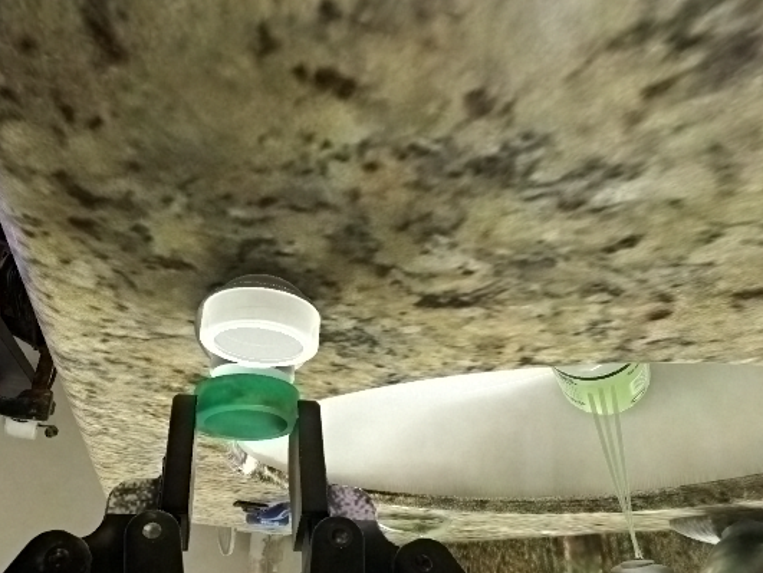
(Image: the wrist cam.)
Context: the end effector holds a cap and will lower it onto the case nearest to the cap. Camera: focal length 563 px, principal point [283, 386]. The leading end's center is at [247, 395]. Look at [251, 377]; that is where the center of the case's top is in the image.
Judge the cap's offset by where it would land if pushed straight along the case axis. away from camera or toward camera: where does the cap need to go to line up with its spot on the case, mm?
away from camera, 12.4 mm
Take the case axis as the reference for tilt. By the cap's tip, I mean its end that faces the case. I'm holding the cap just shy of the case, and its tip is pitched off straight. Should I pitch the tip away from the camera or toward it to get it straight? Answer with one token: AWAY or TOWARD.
TOWARD
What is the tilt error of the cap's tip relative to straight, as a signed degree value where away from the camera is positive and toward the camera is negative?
+6°
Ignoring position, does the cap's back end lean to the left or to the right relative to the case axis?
right
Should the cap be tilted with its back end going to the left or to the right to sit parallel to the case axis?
left
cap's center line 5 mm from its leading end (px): [246, 411]
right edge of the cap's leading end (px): [299, 397]
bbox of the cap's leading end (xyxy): [193, 372, 299, 414]
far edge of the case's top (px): [250, 390]
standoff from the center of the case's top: 9.9 mm
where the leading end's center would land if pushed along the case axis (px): [250, 363]
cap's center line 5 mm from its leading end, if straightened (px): [245, 411]
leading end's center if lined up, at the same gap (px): [248, 407]
